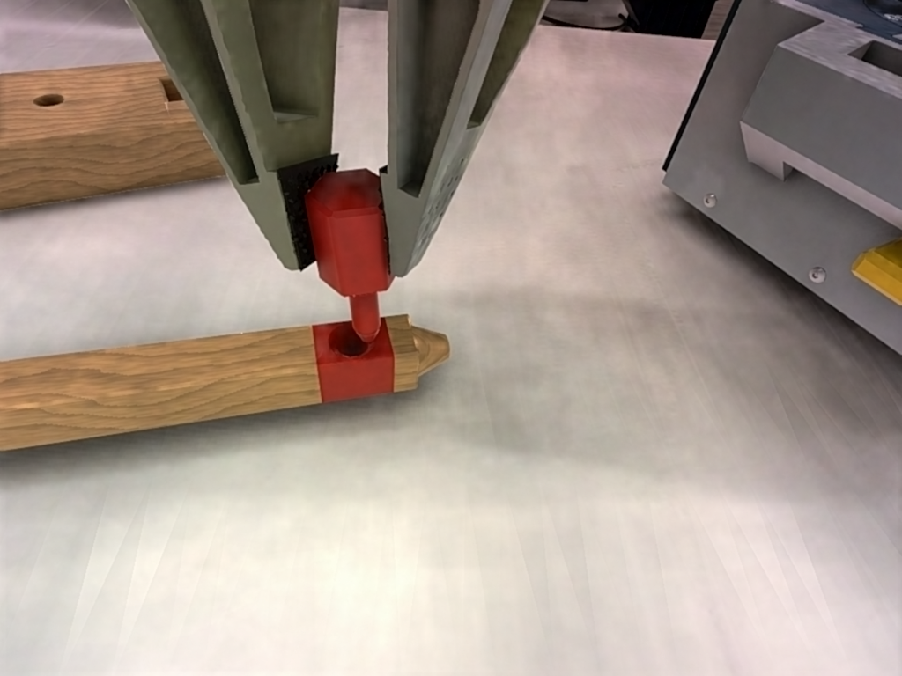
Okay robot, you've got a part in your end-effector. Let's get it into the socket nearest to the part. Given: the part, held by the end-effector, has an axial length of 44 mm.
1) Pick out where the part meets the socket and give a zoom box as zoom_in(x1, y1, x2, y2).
zoom_in(270, 220, 440, 390)
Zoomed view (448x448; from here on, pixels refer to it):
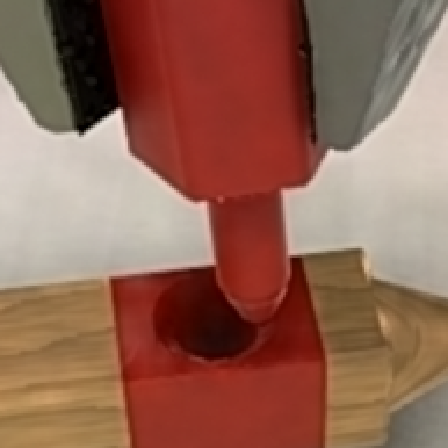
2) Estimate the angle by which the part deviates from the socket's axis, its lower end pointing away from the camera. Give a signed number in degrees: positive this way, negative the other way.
-1.0
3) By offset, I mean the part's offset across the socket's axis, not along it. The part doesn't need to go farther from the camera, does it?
Yes, it does.
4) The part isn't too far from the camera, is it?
No, it isn't.
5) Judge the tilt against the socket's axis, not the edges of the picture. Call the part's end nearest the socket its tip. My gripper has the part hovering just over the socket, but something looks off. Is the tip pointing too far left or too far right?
Too far right.
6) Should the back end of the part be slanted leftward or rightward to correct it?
It should be slanted rightward.
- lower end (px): (258, 312)
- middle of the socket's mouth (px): (215, 315)
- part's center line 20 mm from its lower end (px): (239, 157)
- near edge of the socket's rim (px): (217, 358)
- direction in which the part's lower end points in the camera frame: [-0.03, 0.69, 0.72]
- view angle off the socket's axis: 42.9 deg
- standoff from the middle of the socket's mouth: 3.3 mm
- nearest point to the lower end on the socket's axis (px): (214, 293)
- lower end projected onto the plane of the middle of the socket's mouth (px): (258, 334)
